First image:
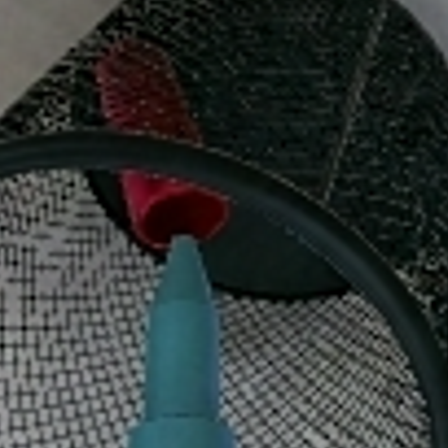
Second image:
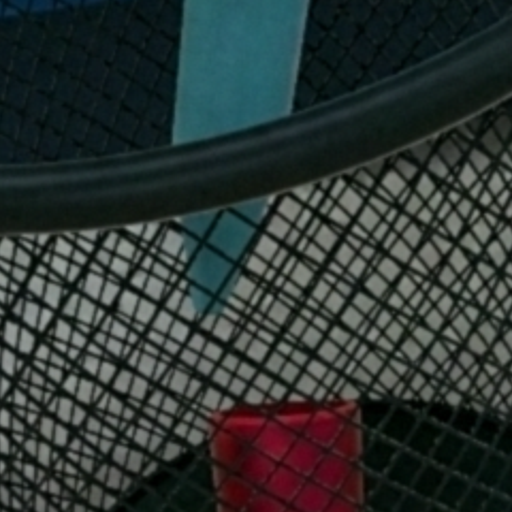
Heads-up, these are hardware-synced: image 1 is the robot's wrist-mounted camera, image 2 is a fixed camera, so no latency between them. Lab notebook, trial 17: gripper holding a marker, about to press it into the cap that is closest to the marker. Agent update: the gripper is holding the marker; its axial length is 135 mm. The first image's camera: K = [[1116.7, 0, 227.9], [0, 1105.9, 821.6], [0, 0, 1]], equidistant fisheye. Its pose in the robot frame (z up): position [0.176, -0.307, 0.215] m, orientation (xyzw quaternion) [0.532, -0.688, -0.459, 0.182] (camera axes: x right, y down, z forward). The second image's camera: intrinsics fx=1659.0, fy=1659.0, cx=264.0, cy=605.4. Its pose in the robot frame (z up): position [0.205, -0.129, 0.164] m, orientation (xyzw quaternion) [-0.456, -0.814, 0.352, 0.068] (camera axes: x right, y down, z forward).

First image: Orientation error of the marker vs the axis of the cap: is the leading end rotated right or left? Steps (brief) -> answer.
Leading end at [183, 238]
30 mm back along its center line: [182, 403]
If it were straight, that would be at [231, 387]
The difference has a component of 51.7 px left
At about 6.71 px/mm, that's 51.7 / 6.71 = 7.7 mm
Its tail end leans asin(7.7 / 30) = 15° that way, so its leading end points right
Answer: Right
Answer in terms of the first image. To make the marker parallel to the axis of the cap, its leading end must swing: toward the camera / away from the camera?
Away
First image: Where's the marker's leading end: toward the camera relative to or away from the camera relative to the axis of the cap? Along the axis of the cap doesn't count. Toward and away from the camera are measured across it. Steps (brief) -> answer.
The first image: leading end at [183, 238], cap at [182, 219]
The second image: leading end at [207, 312], cap at [283, 408]
Let g be the gap along the axis, d the offset away from the first image's camera, and s the offset to the right in the first image
s ≈ -0.7 mm
In the first image it looks 3.1 mm out along the axis: 0.78 g + 0.62 d = 3.1
In the second image it looks -7.0 mm across the axis (right is positive): 0.82 d - 0.58 s = -7.0
Solving: g = 11.2 mm, d = -9.0 mm
Answer: Toward
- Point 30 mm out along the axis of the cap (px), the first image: [225, 355]
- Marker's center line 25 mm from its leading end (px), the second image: [239, 60]
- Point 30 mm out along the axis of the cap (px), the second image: [260, 119]
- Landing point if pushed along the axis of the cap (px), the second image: [217, 420]
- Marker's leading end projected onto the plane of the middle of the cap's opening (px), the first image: [168, 189]
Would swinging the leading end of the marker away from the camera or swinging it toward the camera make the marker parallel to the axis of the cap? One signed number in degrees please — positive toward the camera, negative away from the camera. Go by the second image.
10
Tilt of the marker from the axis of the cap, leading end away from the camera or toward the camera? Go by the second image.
Away
